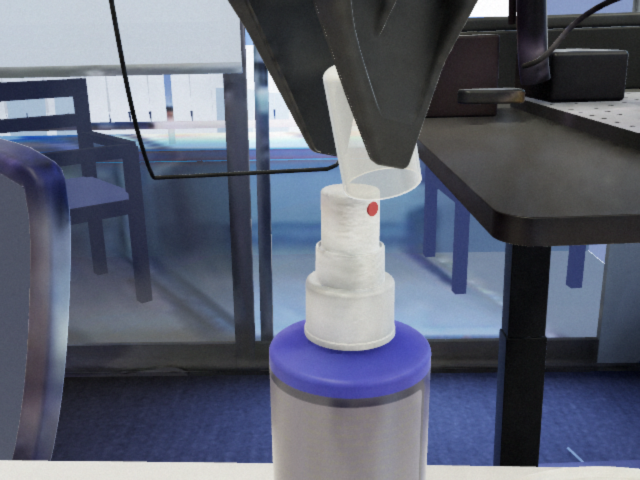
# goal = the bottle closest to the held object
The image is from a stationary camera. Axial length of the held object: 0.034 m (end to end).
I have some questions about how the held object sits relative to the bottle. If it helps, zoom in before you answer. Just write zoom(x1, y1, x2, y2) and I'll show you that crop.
zoom(290, 80, 490, 280)
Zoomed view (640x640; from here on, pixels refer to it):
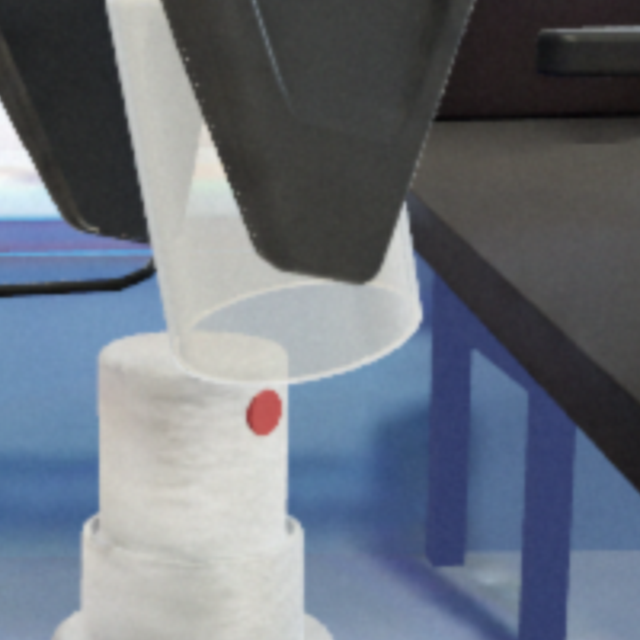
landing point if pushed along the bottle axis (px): (295, 361)
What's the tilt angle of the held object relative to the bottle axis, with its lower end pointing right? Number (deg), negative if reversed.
10
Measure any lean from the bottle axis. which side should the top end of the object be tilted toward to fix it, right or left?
right
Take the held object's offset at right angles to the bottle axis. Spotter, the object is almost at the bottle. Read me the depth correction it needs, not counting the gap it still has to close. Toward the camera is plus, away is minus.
-5.7 mm
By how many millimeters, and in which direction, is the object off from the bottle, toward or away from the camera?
5.7 mm toward the camera
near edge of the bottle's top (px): (191, 369)
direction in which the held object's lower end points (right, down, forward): [0.19, 0.87, 0.45]
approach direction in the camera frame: [0.02, 0.96, 0.29]
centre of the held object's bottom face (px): (295, 331)
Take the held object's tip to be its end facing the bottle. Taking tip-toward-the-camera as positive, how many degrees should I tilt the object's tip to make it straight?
11 degrees
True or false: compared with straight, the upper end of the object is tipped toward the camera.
True
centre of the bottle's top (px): (193, 348)
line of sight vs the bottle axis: 78°
